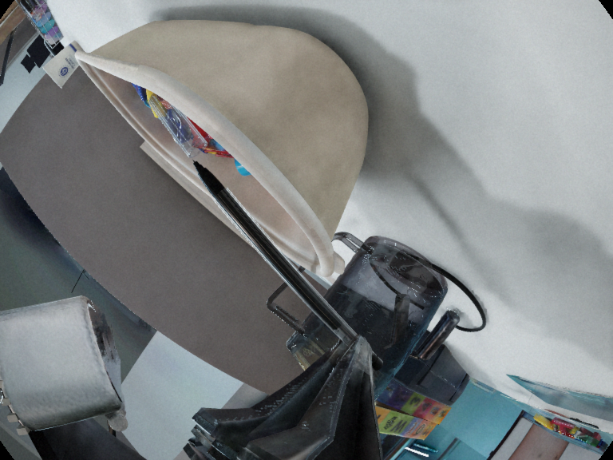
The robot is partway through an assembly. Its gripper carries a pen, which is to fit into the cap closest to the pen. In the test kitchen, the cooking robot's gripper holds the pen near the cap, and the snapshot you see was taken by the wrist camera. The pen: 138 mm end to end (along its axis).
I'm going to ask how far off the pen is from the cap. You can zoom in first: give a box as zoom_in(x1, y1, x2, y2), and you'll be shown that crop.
zoom_in(160, 100, 260, 200)
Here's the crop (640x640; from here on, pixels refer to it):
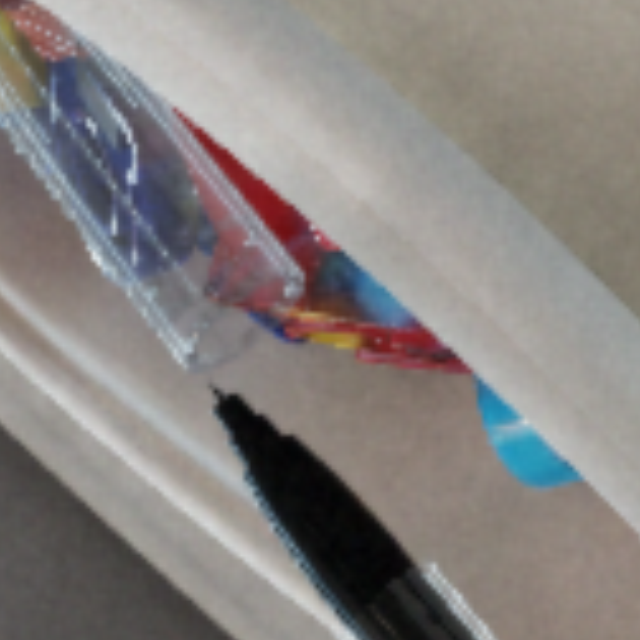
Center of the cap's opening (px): (245, 322)
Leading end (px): (208, 381)
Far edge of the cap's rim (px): (256, 338)
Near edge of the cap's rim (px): (233, 305)
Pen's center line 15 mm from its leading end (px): (341, 547)
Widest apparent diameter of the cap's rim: 122 px
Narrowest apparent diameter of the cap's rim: 39 px
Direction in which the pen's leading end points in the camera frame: [-0.63, -0.75, -0.17]
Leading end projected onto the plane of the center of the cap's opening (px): (195, 364)
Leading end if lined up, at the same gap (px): (258, 339)
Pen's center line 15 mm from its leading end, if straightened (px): (339, 548)
